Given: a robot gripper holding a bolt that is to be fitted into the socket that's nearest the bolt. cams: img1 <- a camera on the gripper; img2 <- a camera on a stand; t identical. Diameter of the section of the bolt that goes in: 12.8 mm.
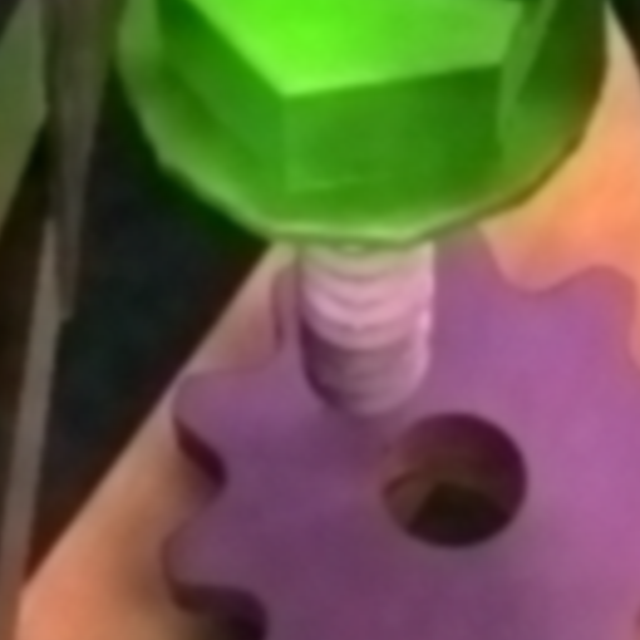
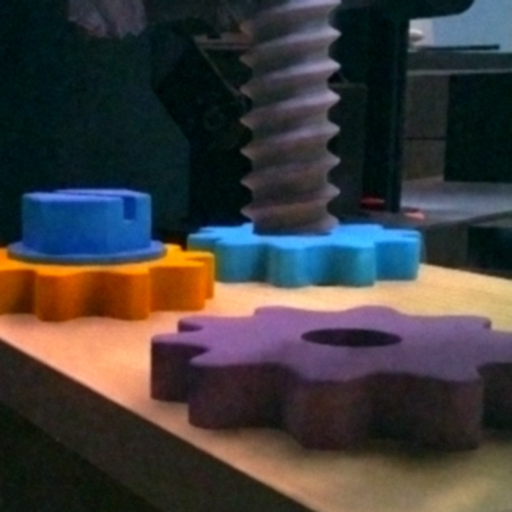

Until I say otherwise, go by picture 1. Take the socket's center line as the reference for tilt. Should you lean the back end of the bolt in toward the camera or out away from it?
toward
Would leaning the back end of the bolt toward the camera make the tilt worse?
No
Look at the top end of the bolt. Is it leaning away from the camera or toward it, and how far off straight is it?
Away from the camera, 2 degrees
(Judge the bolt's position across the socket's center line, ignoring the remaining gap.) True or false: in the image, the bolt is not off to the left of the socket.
False
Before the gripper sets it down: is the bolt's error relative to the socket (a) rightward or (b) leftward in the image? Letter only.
b
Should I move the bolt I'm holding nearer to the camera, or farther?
I should move it nearer.
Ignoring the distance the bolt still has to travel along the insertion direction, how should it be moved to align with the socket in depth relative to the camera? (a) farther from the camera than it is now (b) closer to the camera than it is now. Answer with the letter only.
b
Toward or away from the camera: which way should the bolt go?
Toward the camera
